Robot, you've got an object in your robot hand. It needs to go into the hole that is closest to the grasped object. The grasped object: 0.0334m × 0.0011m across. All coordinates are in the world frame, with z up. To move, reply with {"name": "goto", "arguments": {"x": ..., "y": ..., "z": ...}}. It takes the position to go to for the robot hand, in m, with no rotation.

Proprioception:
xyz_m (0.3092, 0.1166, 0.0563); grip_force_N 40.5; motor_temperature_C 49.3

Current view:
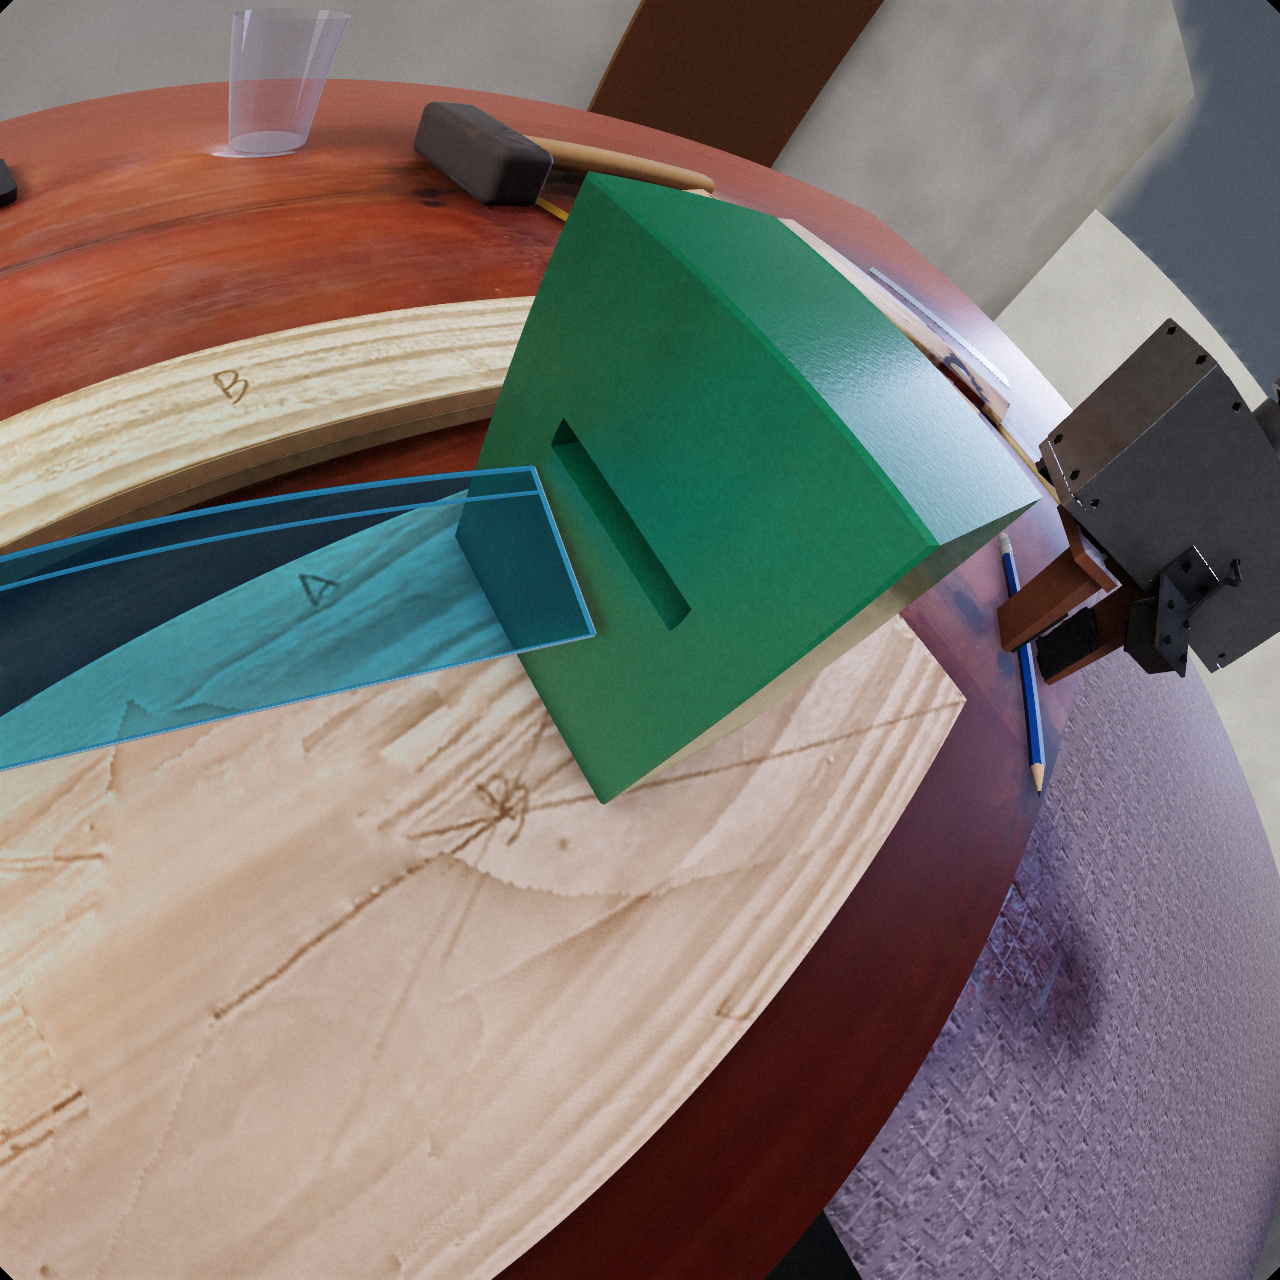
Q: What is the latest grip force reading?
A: 40.5 N
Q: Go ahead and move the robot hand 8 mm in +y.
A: {"name": "goto", "arguments": {"x": 0.3092, "y": 0.1246, "z": 0.0563}}
